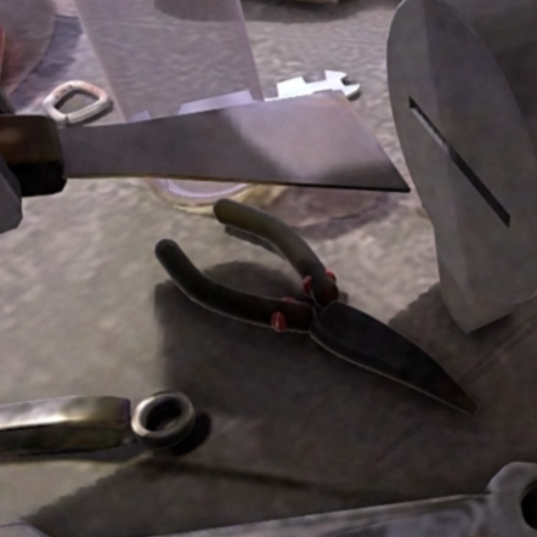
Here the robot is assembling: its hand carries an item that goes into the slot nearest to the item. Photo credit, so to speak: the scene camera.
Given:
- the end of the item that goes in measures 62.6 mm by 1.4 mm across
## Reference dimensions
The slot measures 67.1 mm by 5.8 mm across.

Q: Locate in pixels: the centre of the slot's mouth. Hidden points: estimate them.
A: (455, 157)
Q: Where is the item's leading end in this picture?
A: (374, 137)
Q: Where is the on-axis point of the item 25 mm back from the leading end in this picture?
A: (302, 141)
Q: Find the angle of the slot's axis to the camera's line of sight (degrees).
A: 68
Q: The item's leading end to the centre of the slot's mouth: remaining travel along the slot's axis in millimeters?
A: 17.5 mm
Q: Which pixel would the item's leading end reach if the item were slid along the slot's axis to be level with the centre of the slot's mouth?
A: (419, 122)
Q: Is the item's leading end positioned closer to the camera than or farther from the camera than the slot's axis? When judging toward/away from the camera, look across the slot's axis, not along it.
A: farther
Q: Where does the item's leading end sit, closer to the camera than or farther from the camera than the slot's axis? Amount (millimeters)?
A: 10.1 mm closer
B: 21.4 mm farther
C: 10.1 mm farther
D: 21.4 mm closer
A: B
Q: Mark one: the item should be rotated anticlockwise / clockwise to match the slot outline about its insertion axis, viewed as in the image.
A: clockwise
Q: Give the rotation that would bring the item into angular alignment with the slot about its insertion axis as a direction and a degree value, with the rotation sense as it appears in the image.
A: clockwise 3 deg
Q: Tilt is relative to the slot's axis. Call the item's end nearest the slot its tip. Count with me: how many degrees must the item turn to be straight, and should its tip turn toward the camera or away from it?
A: 8 degrees, toward the camera.
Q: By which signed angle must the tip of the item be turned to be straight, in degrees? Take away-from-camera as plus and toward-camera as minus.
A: -8°
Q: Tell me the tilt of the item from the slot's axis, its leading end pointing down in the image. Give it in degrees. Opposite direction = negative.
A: +13
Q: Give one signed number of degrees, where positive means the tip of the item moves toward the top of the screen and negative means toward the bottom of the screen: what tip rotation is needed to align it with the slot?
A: 13
